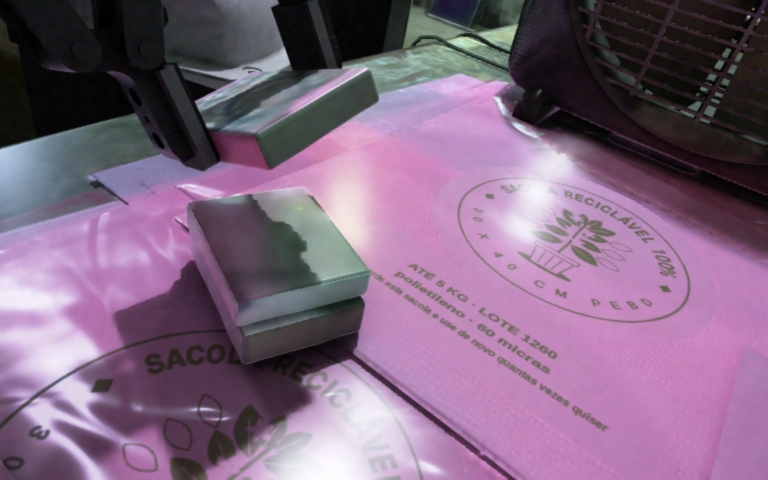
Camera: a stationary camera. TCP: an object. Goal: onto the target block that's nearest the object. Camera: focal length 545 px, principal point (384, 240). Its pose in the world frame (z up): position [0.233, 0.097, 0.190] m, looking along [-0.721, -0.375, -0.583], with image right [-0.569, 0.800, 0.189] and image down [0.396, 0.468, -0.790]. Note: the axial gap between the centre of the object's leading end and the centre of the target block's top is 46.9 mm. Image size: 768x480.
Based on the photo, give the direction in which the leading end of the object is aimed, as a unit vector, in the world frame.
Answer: [-0.21, 0.41, -0.89]
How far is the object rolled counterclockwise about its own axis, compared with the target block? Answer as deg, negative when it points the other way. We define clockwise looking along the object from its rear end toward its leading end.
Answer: 16
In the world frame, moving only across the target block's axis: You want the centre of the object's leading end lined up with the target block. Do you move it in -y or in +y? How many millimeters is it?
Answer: 10.5 mm +y
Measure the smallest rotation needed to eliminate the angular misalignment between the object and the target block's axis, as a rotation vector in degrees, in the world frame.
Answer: [-25, -13, 0]
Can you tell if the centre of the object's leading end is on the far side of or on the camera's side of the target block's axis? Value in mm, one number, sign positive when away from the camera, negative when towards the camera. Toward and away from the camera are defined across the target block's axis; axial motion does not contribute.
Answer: 7.5
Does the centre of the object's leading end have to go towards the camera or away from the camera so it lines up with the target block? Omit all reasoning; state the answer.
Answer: towards
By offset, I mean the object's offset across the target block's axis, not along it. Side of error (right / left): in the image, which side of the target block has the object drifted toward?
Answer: Left
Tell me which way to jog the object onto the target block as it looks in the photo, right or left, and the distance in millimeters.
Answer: Right, 7.5 millimeters
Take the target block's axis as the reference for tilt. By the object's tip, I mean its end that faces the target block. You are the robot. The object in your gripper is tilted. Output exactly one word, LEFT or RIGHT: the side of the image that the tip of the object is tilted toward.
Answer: RIGHT
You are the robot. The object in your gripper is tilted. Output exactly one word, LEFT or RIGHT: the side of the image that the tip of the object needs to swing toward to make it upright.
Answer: LEFT
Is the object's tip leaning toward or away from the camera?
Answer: It's leaning toward the camera.
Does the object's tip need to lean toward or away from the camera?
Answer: It needs to lean away from the camera.
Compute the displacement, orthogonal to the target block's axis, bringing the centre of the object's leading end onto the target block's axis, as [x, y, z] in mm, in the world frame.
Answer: [0.5, 10.5, 0.0]
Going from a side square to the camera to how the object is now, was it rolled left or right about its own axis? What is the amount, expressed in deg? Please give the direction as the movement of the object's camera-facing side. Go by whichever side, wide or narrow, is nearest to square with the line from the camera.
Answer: 29° right
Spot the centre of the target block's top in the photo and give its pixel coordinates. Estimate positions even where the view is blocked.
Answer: (276, 234)
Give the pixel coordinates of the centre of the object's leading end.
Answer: (267, 129)
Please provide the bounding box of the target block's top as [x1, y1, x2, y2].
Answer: [185, 184, 374, 303]
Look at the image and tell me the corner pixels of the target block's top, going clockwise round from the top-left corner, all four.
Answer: (185, 200), (305, 184), (374, 271), (237, 303)
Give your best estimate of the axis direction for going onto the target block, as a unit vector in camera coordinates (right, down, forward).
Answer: [-0.19, 0.79, 0.58]
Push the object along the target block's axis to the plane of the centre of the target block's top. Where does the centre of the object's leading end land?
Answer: (260, 223)
